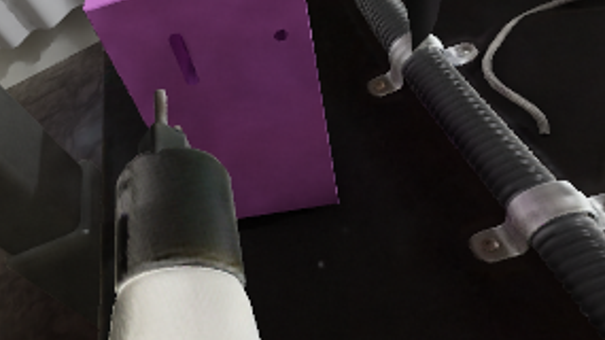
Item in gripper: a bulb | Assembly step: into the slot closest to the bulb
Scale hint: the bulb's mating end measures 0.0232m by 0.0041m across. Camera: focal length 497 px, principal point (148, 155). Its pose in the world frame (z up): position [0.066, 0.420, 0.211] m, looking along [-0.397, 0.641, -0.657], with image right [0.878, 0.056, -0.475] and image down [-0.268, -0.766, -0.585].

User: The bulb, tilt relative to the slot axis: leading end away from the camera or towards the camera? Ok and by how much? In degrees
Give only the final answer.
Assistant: towards, 2 deg

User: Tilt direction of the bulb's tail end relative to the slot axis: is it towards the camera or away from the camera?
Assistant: away

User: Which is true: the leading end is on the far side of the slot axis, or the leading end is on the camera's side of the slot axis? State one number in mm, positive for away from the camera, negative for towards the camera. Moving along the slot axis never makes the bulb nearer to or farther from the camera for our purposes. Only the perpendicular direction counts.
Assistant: 5

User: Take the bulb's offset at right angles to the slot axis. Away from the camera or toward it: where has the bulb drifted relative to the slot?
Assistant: Away from it

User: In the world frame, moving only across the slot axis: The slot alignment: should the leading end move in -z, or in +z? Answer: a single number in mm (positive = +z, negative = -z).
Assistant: 2

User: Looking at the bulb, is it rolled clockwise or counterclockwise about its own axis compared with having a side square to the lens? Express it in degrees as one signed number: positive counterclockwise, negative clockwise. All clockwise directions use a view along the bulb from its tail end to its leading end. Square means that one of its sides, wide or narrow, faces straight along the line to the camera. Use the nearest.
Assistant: 15

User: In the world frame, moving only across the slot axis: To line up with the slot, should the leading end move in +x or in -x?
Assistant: +x

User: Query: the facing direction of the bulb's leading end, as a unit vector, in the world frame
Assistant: [-0.06, 1.00, 0.07]

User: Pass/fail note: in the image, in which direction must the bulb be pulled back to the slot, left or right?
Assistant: Right

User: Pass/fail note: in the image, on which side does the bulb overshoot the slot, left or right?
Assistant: Left

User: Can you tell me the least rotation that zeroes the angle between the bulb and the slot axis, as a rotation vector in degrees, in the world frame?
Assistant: [-4, 0, -3]

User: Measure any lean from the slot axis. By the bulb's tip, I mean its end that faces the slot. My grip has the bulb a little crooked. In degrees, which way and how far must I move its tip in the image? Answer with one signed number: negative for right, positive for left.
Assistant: -5°

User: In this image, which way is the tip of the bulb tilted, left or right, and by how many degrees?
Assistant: Left, 5 degrees
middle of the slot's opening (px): (184, 60)
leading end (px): (168, 111)
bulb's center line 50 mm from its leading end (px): (178, 246)
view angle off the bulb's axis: 47 deg
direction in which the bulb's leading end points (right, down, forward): [-0.03, -0.79, 0.61]
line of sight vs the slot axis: 39 deg
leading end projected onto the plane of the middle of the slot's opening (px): (170, 72)
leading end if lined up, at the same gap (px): (183, 99)
